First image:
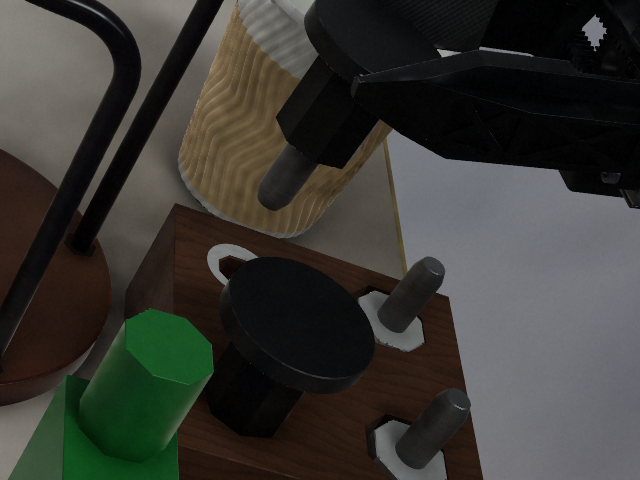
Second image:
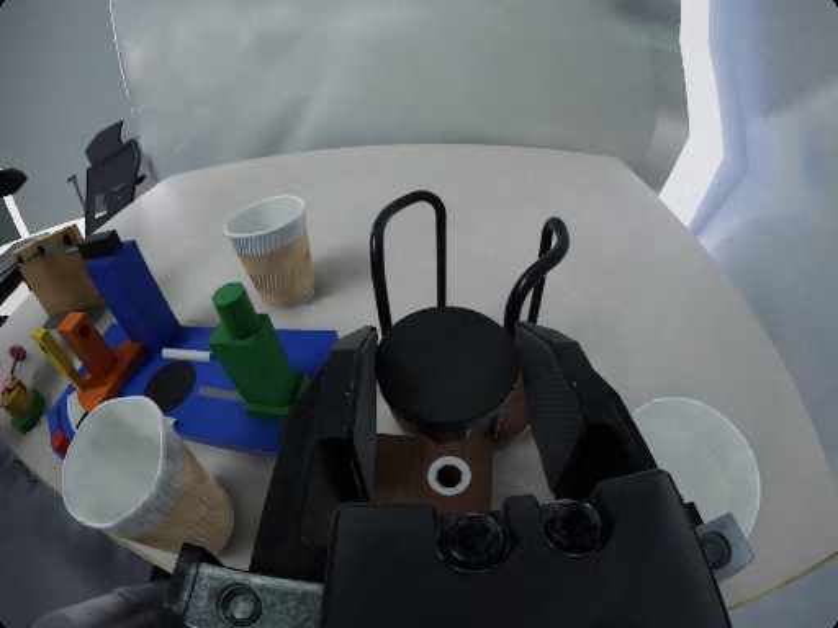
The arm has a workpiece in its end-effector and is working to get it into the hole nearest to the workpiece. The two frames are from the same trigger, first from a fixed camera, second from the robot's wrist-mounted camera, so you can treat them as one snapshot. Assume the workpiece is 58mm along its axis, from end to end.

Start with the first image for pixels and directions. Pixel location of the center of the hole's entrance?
(239, 269)
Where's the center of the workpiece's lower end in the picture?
(268, 201)
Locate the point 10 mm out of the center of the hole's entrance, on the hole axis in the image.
(254, 244)
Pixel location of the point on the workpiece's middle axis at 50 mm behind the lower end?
(367, 64)
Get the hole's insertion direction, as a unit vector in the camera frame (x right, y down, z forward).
[-0.45, 0.70, 0.56]
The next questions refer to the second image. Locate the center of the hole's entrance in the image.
(449, 475)
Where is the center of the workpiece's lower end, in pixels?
(444, 440)
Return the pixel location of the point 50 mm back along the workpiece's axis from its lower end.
(446, 373)
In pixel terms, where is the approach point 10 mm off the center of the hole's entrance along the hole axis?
(449, 467)
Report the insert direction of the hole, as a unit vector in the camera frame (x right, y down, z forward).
[0.06, 0.74, 0.67]
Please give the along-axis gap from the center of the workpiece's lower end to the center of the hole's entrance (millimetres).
27 mm
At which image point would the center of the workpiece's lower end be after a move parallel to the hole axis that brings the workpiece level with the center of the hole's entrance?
(444, 467)
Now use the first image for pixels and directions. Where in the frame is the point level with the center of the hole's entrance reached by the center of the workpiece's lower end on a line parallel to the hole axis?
(226, 270)
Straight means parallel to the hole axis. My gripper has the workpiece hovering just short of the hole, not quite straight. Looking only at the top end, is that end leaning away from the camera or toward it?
Away from the camera.
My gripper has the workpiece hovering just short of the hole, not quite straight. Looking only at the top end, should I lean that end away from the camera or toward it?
Toward the camera.
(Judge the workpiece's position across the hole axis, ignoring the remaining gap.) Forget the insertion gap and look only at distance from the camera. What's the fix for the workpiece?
Move it away from the camera.
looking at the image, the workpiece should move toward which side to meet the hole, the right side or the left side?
the right side
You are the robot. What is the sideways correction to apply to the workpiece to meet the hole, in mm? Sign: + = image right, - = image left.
+3 mm
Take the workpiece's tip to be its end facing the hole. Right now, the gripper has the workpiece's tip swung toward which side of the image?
Left
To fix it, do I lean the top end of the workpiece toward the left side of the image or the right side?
Left side
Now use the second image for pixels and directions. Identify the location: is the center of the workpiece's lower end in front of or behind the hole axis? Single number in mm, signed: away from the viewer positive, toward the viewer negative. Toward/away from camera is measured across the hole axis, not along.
4
